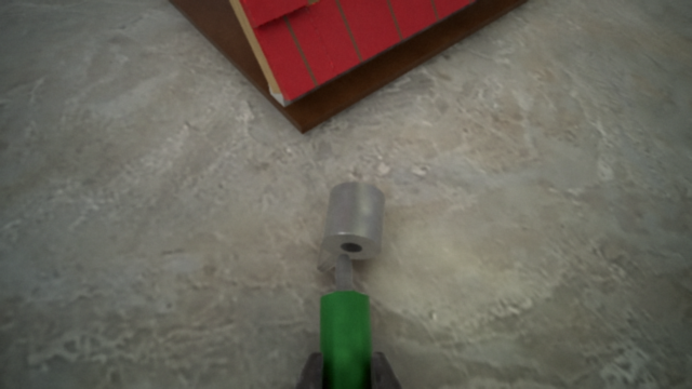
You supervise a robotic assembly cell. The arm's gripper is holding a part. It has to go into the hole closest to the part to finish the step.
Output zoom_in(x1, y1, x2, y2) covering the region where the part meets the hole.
zoom_in(240, 200, 390, 350)
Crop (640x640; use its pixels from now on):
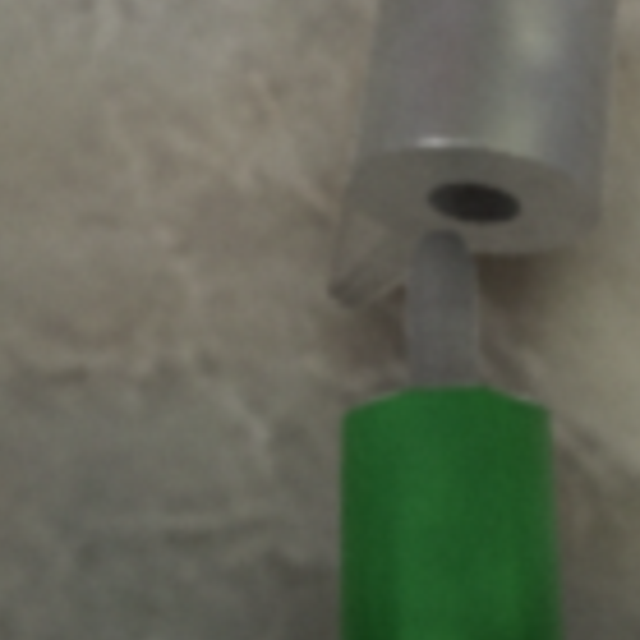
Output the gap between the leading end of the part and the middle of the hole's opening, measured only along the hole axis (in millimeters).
2.7 mm
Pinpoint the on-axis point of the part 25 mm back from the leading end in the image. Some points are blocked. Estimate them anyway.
[449, 596]
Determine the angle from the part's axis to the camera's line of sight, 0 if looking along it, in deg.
67°
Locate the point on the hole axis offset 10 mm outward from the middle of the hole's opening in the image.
[458, 333]
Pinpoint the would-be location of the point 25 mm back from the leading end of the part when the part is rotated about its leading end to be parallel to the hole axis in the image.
[393, 594]
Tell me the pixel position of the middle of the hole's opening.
[474, 203]
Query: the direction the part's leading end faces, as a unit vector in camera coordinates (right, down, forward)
[-0.03, -0.85, 0.53]
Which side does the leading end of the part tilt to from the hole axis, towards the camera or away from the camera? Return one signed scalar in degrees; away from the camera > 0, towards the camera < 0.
+1
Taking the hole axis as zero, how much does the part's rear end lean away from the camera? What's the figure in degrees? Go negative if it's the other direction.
-1
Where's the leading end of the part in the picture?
[440, 236]
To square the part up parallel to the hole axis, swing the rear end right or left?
left
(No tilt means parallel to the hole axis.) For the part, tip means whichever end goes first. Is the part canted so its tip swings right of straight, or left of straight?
Left
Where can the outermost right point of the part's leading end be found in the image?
[469, 235]
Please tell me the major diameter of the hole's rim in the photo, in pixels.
95 px
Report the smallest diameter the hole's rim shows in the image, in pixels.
38 px
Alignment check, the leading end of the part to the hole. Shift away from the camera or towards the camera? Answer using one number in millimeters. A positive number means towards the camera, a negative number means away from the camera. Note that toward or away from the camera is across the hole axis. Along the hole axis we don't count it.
+0.5
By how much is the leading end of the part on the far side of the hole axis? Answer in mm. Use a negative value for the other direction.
+0.5
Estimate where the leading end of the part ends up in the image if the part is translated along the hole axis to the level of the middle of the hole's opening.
[445, 202]
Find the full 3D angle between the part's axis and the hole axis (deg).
8°
